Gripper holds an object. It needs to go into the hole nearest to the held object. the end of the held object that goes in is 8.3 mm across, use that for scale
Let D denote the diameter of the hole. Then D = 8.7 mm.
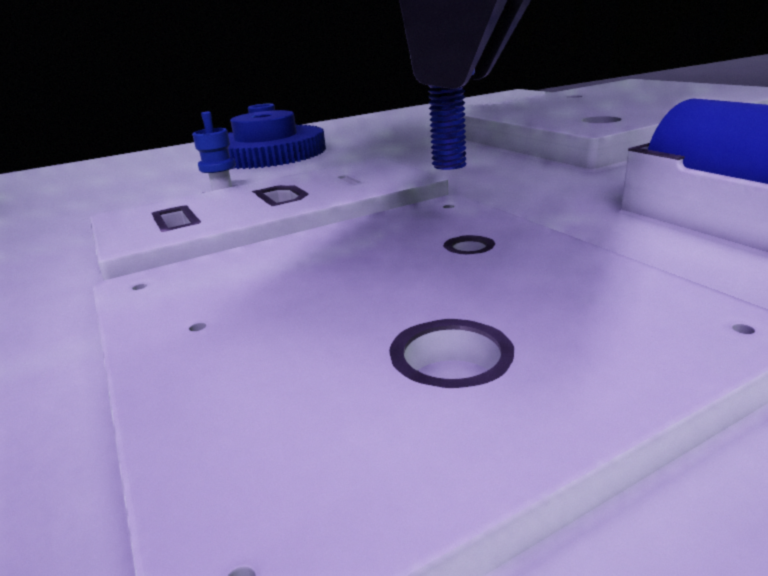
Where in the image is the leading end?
(449, 165)
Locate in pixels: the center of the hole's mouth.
(469, 244)
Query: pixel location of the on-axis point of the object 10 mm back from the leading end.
(447, 123)
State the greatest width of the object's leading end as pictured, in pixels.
35
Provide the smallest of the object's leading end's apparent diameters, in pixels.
9
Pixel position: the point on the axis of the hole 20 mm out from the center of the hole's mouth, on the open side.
(468, 166)
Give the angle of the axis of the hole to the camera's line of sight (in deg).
68
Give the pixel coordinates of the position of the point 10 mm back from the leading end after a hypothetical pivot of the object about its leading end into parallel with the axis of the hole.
(448, 122)
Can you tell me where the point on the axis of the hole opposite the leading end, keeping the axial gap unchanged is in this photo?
(468, 165)
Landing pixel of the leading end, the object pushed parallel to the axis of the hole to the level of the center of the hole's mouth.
(450, 243)
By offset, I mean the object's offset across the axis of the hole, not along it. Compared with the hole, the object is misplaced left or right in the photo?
Left
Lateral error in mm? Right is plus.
-4.6 mm
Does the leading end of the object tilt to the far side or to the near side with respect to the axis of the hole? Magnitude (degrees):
0 degrees
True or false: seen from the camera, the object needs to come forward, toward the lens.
True
